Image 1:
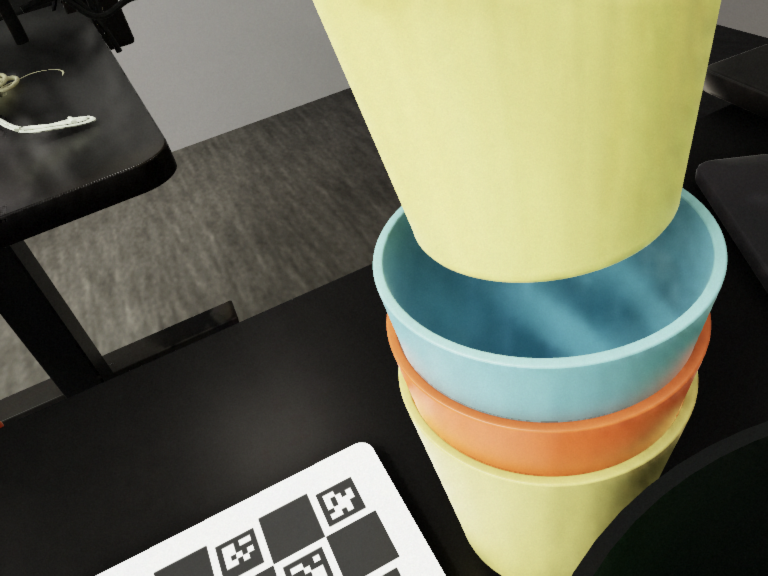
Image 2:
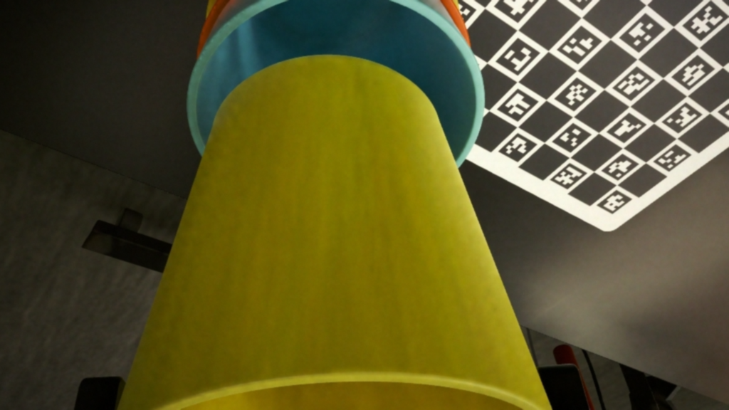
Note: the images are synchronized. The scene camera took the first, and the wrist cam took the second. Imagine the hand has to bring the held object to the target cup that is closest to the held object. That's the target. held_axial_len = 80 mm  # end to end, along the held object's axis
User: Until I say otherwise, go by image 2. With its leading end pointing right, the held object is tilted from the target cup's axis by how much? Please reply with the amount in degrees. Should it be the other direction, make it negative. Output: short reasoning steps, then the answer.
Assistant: Leading end at [327, 142]
50 mm back along its center line: [332, 314]
If it were straight, that would be at [334, 301]
The difference has a component of 3.1 px left
At about 4.9 px/mm, that's 3.1 / 4.9 = 0.6 mm
Its rear end leans asin(0.6 / 50) = 1° that way, so its leading end points right
Answer: 1
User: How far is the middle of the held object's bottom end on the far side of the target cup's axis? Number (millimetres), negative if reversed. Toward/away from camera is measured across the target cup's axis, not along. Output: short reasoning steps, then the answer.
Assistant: Image 2: leading end at [327, 142], target cup at [338, 122]
Image 1: leading end at [538, 207], target cup at [537, 239]
Let g be the gap along the axis, d the offset away from image 2's camera, and s the offset to the right in image 2
s ≈ -3.1 mm
In image 2 it looks 4.7 mm out along the axis: 0.62 g + 0.79 d + 0.01 s = 4.7
In image 1 it looks 0.4 mm across the axis (right is positive): -0.95 d - 0.33 s = 0.4
Solving: g = 6.8 mm, d = 0.7 mm
Answer: 0.7
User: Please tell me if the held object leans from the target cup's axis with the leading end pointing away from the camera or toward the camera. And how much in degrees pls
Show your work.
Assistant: If it were straight, the held object would be seen about 40° from end-on
It's seen about 45° from end-on
Its rear end leans 45 - 40 = 5° away from the camera, so its leading end points toward the camera
Answer: toward, 5 deg
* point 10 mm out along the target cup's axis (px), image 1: [537, 203]
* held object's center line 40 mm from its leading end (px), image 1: [518, 28]
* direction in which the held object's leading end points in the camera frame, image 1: [0.25, 0.77, 0.59]
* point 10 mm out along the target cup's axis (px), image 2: [339, 147]
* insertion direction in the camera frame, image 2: [-0.07, -0.72, 0.70]
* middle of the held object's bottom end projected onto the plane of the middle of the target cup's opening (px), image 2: [326, 125]
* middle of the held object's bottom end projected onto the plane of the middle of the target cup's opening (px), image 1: [539, 231]
